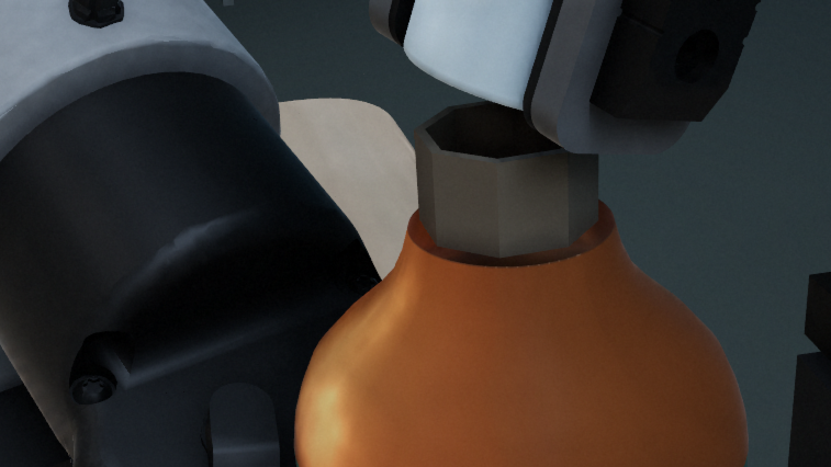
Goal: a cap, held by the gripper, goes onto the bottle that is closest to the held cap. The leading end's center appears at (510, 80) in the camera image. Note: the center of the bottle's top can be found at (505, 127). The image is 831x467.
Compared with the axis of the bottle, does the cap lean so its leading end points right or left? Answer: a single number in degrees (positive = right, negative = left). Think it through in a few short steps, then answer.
Leading end at (510, 80)
10 mm back along its center line: (534, 6)
If it were straight, that would be at (509, 4)
The difference has a component of 25.1 px right
At about 7.95 px/mm, that's 25.1 / 7.95 = 3.2 mm
Its tail end leans asin(3.2 / 10) = 19° that way, so its leading end points left
Final answer: -19
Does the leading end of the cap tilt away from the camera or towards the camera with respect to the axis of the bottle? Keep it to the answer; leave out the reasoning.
Towards
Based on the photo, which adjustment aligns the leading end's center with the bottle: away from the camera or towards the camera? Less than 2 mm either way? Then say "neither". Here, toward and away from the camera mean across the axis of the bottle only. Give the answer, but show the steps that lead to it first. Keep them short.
Leading end at (510, 80), bottle at (505, 127)
Gap along the axis ≈ 6.7 mm
Pushed straight on, it lands at (511, 128)
Its miss has a component of 1.2 px towards the camera
Scale that way ≈ 2.68 px/mm
Offset = 1.2 / 2.68 = 0.4 mm
Final answer: neither
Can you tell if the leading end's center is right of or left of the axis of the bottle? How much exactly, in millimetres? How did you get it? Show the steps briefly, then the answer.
Leading end at (510, 80), bottle at (505, 127)
Gap along the axis ≈ 6.7 mm
Pushed straight on, it lands at (511, 128)
Its miss has a component of 6.6 px right
Scale that way ≈ 7.61 px/mm
Offset = 6.6 / 7.61 = 0.9 mm
Final answer: Right, 0.9 mm
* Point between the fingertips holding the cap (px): (527, 40)
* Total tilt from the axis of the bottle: 19°
